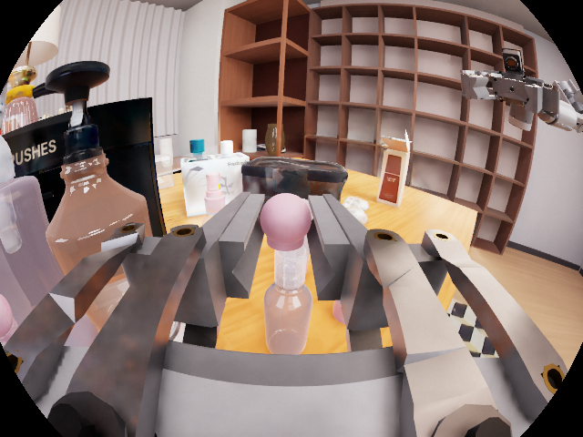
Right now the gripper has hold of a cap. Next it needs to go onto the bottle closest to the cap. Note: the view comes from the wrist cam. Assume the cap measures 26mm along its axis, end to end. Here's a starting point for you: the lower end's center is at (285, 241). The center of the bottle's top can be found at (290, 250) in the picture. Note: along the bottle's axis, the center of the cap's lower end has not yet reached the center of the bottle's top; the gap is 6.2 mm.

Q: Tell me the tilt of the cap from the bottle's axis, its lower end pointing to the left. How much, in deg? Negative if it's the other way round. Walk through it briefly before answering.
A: Lower end at (285, 241)
20 mm back along its center line: (286, 205)
If it were straight, that would be at (286, 206)
The difference has a component of 0.4 px to the left
At about 2.08 px/mm, that's 0.4 / 2.08 = 0.2 mm
Its top leans asin(0.2 / 20) = 1° that way, so its lower end points to the right
So: -1

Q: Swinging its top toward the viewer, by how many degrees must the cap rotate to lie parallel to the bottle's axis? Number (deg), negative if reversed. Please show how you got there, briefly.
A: Lower end at (285, 241)
20 mm back along its center line: (286, 205)
If it were straight, that would be at (286, 206)
The difference has a component of 0.3 px away from the viewer
At about 0.76 px/mm, that's 0.3 / 0.76 = 0.4 mm
Its top leans asin(0.4 / 20) = 1° that way, so its lower end points toward the viewer
So: 1
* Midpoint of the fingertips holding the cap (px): (285, 214)
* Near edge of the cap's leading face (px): (284, 251)
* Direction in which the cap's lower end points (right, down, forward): [-0.03, 0.92, 0.40]
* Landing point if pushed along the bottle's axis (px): (284, 251)
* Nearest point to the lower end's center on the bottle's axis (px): (291, 240)
